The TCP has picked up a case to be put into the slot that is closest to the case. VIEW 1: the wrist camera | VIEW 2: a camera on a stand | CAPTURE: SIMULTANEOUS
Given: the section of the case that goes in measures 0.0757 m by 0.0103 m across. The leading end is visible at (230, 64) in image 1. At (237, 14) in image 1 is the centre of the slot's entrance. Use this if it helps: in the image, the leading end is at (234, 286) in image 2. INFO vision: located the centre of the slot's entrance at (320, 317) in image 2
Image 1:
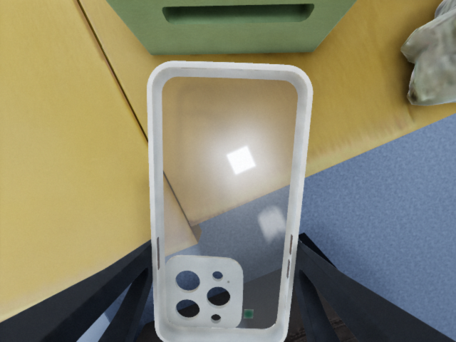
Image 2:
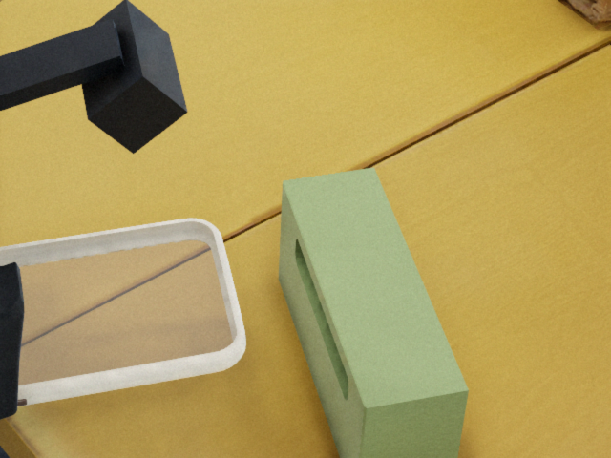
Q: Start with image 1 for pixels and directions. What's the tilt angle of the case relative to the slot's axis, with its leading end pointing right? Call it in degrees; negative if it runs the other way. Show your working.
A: Leading end at (230, 64)
50 mm back along its center line: (226, 172)
If it were straight, that would be at (231, 173)
The difference has a component of 5.4 px left
At about 2.04 px/mm, that's 5.4 / 2.04 = 2.6 mm
Its tail end leans asin(2.6 / 50) = 3° that way, so its leading end points right
Answer: +3
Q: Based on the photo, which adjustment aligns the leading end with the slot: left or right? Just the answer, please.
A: Right
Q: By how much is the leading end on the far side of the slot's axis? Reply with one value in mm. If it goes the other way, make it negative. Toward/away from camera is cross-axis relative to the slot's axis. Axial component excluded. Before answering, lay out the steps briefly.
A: Image 1: leading end at (230, 64), slot at (237, 14)
Image 2: leading end at (234, 286), slot at (320, 317)
Let g be the gap along the axis, d the offset away from image 1's camera, and s the offset to the right in image 1
s ≈ -3.8 mm
In image 1 it looks 17.4 mm out along the axis: 0.84 g + 0.54 d + 0.01 s = 17.4
In image 2 it looks -16.8 mm across the axis (down is positive): 0.69 d + 0.73 s = -16.8
Solving: g = 33.8 mm, d = -20.3 mm
Answer: -20.3
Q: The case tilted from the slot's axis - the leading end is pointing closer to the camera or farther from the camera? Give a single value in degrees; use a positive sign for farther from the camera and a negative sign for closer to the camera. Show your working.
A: If it were straight, the case would be seen about 67° from end-on
It's seen about 71° from end-on
Its tail end leans 71 - 67 = 4° farther from the camera, so its leading end points closer to the camera
Answer: -4
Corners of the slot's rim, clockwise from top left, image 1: (159, 6), (316, 3), (306, 21), (168, 24)
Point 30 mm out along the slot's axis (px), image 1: (238, 73)
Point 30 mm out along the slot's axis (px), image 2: (245, 330)
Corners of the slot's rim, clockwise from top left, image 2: (296, 235), (349, 381), (347, 405), (294, 259)
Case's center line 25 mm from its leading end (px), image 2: (169, 297)
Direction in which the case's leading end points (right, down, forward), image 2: [0.98, -0.16, 0.13]
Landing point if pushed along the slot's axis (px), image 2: (320, 273)
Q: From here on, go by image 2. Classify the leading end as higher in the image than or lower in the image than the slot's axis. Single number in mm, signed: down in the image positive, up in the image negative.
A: -17.0
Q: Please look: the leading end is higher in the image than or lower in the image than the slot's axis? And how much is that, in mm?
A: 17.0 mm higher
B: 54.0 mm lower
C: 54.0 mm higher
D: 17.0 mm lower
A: A
